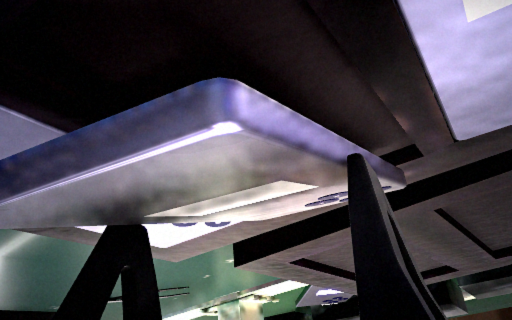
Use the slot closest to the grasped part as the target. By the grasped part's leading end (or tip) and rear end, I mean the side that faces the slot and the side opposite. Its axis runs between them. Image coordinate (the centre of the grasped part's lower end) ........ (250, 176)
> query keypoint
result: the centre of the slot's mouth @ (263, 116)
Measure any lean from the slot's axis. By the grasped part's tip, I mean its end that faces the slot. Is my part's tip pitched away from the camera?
No.

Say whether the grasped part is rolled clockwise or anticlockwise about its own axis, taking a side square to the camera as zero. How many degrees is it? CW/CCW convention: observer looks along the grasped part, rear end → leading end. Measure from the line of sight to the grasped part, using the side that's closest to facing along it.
anticlockwise, 26°

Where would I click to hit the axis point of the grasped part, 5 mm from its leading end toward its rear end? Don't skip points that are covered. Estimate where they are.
(253, 191)

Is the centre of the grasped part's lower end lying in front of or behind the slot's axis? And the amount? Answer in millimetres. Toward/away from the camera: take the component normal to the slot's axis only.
in front, 4.7 mm

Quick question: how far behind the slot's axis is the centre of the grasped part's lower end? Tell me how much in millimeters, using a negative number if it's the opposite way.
-4.7

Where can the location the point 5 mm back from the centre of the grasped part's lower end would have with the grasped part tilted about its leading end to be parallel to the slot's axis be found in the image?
(252, 190)

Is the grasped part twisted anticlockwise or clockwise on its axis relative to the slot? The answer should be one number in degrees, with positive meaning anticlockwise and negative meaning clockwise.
-4

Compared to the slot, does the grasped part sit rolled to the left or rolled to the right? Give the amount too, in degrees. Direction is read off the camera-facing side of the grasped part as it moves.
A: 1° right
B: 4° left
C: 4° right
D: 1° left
C

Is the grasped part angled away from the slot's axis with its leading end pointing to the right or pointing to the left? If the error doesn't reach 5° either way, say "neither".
neither

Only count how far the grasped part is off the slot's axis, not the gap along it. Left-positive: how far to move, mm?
-6.8 mm

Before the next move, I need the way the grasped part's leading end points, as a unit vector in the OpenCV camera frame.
[-0.18, -0.96, 0.20]

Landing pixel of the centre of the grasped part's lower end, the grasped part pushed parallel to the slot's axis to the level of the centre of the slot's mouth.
(243, 112)
